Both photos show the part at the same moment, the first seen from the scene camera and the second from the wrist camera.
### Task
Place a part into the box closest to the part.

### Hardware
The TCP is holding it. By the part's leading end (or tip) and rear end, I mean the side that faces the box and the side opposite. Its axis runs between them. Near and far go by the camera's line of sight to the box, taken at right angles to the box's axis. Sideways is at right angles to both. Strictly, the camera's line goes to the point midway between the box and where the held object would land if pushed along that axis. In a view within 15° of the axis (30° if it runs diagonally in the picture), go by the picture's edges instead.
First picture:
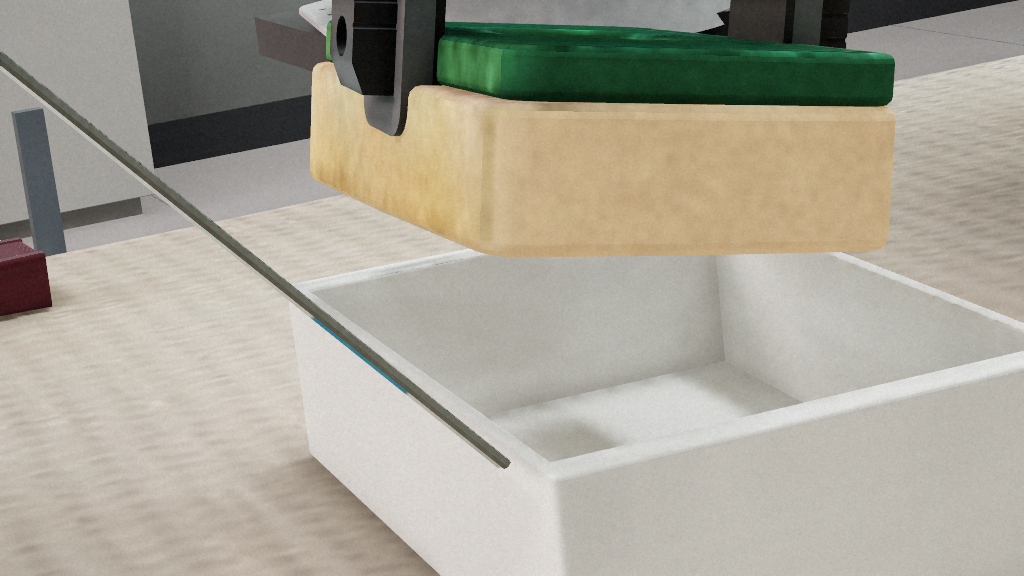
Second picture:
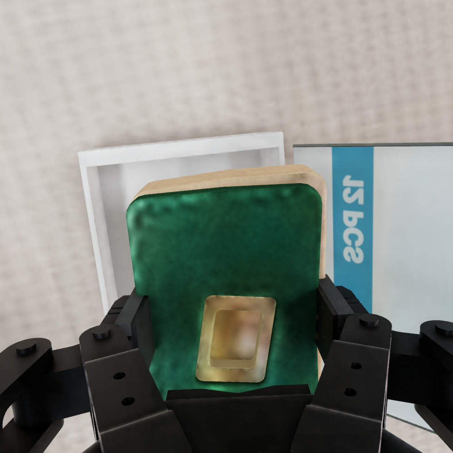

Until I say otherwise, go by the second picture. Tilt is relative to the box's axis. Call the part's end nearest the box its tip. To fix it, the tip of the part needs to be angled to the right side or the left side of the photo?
It needs to be angled to the left side.
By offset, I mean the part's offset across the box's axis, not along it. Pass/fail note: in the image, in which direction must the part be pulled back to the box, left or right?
Left
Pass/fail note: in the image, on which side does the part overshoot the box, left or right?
Right
